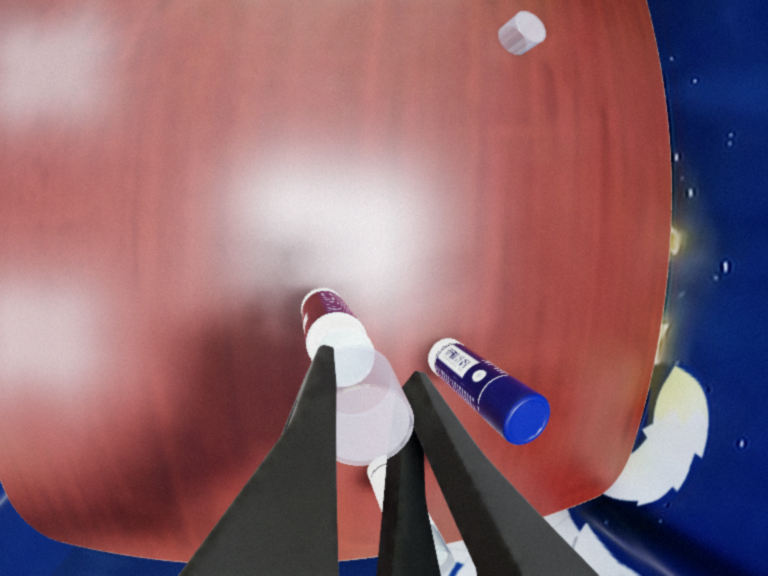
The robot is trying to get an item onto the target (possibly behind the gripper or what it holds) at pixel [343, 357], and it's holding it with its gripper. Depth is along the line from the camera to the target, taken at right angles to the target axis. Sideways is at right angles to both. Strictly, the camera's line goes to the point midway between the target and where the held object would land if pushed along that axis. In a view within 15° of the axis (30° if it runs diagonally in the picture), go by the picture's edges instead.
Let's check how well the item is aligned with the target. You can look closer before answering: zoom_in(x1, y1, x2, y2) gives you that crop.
zoom_in(280, 310, 430, 460)
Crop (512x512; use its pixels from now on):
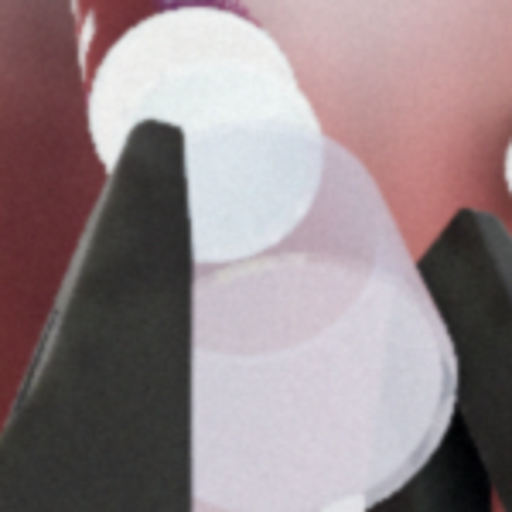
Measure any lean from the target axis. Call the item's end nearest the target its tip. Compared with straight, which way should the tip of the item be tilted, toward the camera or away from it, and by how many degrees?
Away from the camera, 5°
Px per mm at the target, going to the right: 9.7
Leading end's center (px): (250, 247)
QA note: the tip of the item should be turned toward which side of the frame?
Left
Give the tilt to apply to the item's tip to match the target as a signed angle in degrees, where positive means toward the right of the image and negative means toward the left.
-5°
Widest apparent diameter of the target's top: 218 px
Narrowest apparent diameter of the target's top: 202 px
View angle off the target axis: 20°
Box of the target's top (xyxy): [107, 57, 325, 264]
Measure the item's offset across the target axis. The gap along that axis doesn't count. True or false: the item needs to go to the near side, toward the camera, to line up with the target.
True
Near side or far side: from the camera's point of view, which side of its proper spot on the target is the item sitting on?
Far side
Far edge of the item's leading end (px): (299, 353)
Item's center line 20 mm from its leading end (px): (281, 371)
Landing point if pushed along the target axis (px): (220, 178)
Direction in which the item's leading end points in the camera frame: [-0.19, -0.25, 0.95]
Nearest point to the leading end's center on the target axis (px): (247, 230)
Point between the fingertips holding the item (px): (295, 209)
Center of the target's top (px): (217, 163)
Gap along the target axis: 19.0 mm
